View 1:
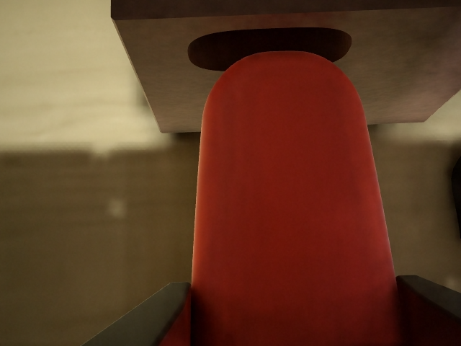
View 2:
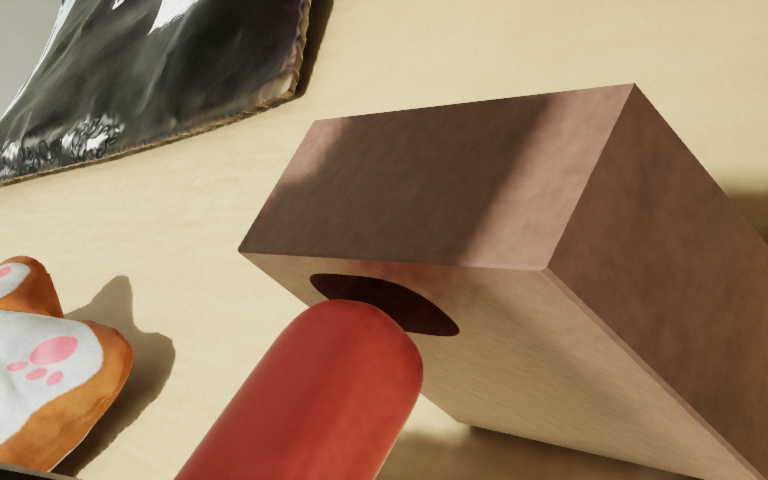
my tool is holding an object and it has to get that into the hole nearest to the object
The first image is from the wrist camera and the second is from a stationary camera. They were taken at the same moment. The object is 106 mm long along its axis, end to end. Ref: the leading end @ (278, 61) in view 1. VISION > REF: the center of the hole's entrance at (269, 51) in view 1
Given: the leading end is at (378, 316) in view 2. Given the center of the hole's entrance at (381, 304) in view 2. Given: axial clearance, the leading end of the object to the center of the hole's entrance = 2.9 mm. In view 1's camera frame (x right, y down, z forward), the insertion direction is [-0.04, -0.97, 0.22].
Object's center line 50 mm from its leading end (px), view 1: (292, 289)
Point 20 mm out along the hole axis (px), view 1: (274, 136)
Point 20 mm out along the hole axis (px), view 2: (333, 394)
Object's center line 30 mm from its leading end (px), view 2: (293, 447)
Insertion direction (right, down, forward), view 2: [0.45, -0.83, 0.33]
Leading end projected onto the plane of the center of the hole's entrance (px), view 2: (385, 303)
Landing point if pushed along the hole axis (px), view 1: (277, 49)
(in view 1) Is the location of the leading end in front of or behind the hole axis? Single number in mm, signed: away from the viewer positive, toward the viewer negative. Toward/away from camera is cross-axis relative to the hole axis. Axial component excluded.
-0.4
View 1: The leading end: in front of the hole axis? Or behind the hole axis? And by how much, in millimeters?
In front, 0.4 mm
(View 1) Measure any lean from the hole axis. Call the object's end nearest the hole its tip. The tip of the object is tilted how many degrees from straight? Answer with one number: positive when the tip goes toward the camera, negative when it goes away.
-5°
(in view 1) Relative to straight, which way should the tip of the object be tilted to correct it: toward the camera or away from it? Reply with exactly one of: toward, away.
toward
